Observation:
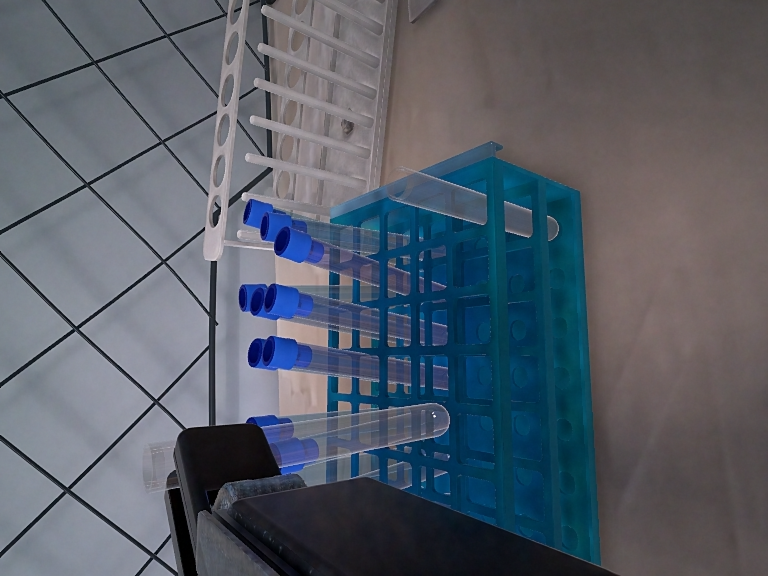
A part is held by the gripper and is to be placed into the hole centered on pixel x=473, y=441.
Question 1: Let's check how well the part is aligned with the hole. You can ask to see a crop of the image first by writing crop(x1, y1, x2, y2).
crop(330, 310, 530, 510)
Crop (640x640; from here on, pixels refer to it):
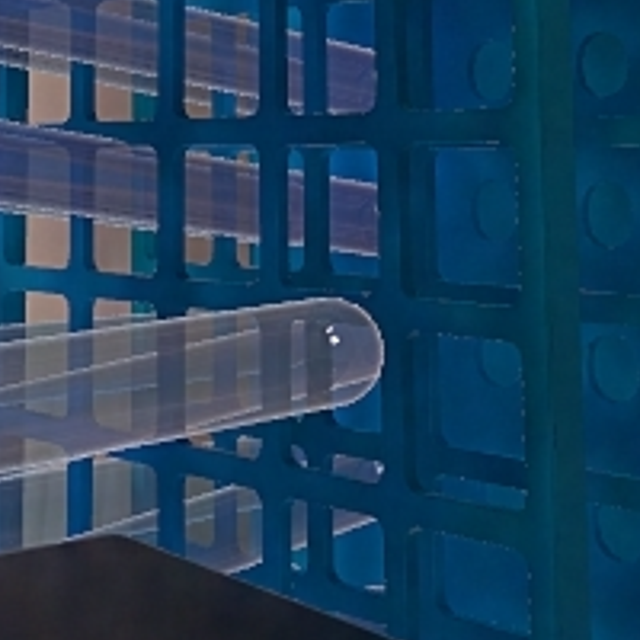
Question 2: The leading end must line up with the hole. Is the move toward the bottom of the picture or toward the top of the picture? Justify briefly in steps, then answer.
Leading end at [368, 345], hole at [460, 419]
Gap along the axis ≈ 12.9 mm
Pushed straight in, it lands at [444, 337]
Its miss has a component of 83.6 px toward the top of the picture
Scale that way ≈ 8.89 px/mm
Offset = 83.6 / 8.89 = 9.4 mm
Final answer: Down
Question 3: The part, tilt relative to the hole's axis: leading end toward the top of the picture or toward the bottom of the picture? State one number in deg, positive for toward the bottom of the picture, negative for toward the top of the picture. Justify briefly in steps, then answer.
Leading end at [368, 345]
30 mm back along its center line: [155, 381]
If it were straight, that would be at [163, 366]
The difference has a component of 12.8 px toward the bottom of the picture
At about 10.17 px/mm, that's 12.8 / 10.17 = 1.3 mm
Its tail end leans asin(1.3 / 30) = 2° that way, so its leading end points toward the top of the picture
Final answer: -2
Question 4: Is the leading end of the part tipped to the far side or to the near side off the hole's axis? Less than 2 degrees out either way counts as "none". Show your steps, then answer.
If it were straight, the part would be seen about 44° from end-on
It's seen about 47° from end-on
Its tail end leans 47 - 44 = 3° to the far side, so its leading end points to the near side
Final answer: Near side
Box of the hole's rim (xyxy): [400, 329, 525, 517]
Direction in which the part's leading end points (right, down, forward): [0.80, 0.03, 0.60]
